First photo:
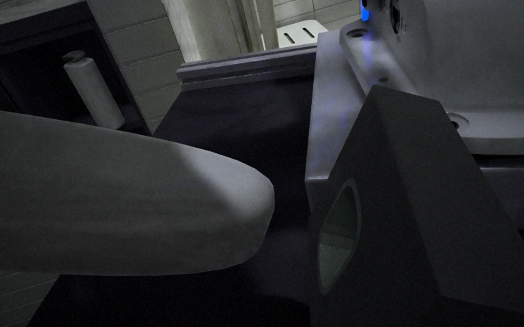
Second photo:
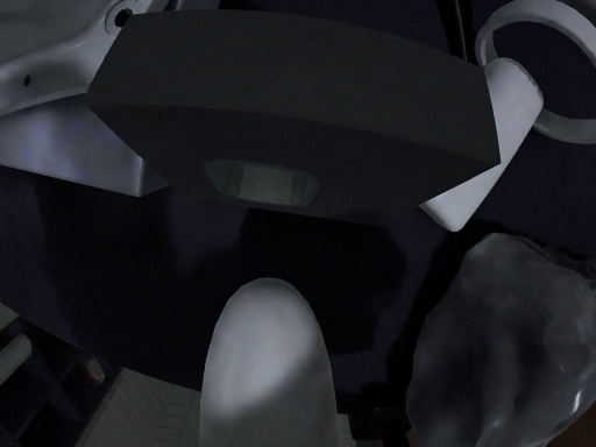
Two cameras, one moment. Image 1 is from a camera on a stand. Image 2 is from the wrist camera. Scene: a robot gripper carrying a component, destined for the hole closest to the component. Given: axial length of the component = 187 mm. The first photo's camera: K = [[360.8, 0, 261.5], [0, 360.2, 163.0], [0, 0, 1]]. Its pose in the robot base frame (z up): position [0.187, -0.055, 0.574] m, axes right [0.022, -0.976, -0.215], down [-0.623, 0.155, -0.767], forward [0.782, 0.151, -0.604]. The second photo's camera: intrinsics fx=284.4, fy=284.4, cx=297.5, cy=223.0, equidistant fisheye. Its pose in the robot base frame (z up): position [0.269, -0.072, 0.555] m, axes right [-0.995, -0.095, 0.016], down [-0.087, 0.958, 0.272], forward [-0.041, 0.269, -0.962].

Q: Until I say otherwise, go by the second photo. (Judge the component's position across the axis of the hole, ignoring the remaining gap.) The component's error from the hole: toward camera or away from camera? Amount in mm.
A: Toward camera, 8.9 mm.
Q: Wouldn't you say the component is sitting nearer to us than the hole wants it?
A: Yes
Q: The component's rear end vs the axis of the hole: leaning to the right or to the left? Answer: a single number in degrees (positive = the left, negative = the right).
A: -7
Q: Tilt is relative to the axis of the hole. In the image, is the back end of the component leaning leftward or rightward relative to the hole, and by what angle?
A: Rightward, 7°
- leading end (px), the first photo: (268, 219)
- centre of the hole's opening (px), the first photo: (336, 236)
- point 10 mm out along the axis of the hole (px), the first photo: (310, 230)
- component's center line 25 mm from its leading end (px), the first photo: (195, 211)
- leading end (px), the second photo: (268, 278)
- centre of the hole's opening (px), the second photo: (261, 187)
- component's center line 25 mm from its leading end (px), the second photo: (268, 363)
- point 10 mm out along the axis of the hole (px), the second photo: (256, 217)
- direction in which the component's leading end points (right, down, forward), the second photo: [0.01, -0.99, 0.16]
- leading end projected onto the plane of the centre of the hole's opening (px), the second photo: (282, 182)
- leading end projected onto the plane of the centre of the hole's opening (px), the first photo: (346, 236)
